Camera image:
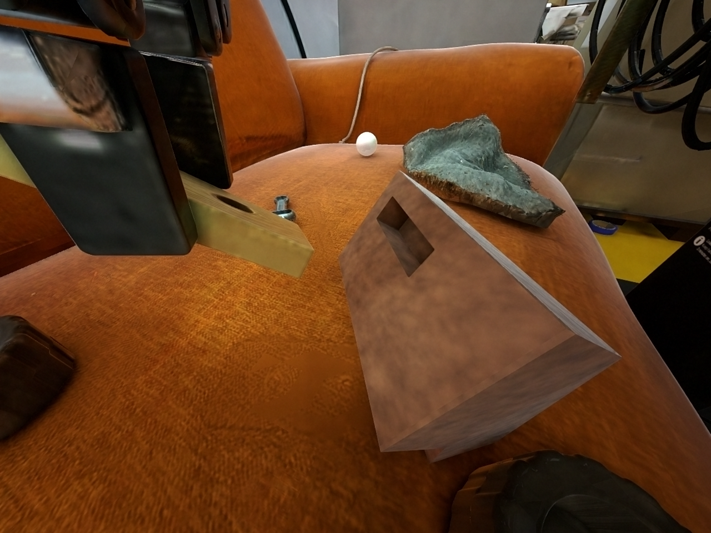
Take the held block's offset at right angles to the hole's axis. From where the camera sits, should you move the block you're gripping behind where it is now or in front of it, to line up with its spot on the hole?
In front

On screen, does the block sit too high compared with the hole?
No
